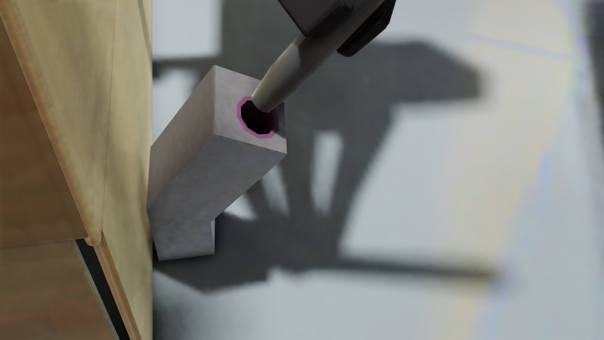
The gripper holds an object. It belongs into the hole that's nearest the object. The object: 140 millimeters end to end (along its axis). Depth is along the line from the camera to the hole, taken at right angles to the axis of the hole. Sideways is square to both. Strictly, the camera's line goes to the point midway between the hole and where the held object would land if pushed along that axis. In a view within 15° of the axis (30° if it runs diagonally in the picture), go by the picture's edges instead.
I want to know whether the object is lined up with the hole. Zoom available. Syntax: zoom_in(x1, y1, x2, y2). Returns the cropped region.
zoom_in(200, 50, 330, 180)
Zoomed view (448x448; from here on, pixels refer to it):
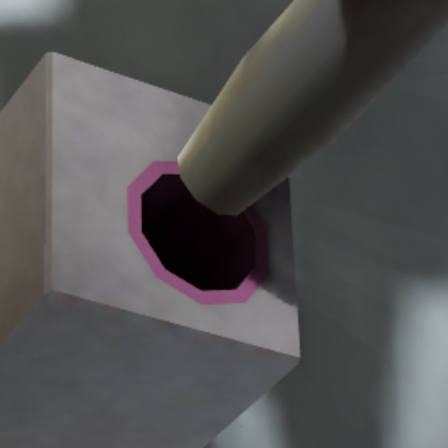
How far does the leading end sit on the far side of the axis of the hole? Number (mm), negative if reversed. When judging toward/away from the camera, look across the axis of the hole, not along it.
2.2
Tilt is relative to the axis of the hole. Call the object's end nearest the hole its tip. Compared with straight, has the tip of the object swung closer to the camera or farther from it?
closer
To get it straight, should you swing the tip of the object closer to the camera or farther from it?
farther
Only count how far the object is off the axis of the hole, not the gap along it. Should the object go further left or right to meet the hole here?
right
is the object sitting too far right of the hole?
no
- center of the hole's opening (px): (199, 231)
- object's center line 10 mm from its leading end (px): (288, 99)
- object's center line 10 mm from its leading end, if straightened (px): (280, 109)
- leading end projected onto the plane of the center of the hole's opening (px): (195, 199)
